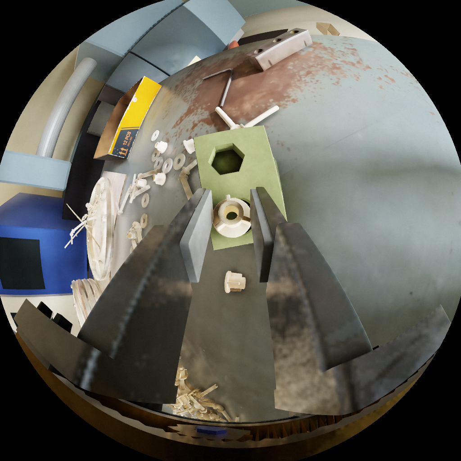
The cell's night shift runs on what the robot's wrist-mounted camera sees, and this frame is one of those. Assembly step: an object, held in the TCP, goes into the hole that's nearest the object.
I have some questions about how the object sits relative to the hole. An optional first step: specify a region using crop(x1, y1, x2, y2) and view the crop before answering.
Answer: crop(180, 160, 280, 260)
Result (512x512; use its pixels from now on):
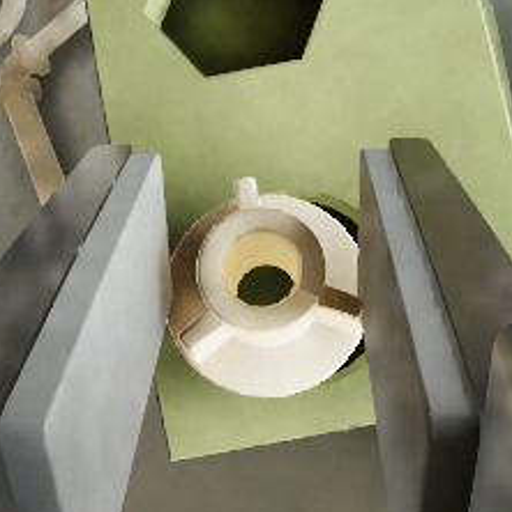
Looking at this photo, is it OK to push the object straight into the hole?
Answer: Not yet. Tilt the object's tail end 8° down in the image, pivoting on its leading end. Shift the object 3.7 mm right and 0.9 mm up in the image. Then slide it straight in.
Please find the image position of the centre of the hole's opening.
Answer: [297, 289]
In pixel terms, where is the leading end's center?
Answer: [267, 296]
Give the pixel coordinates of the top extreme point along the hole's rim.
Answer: [297, 189]
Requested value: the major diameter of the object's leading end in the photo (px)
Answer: 202 px
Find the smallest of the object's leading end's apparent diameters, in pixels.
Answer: 197 px
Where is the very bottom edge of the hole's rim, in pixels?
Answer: [297, 390]
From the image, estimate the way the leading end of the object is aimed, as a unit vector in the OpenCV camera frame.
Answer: [0.04, 0.07, 1.00]
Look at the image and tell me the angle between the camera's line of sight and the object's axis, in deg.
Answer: 9°
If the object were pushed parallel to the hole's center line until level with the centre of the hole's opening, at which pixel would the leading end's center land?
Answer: [267, 297]
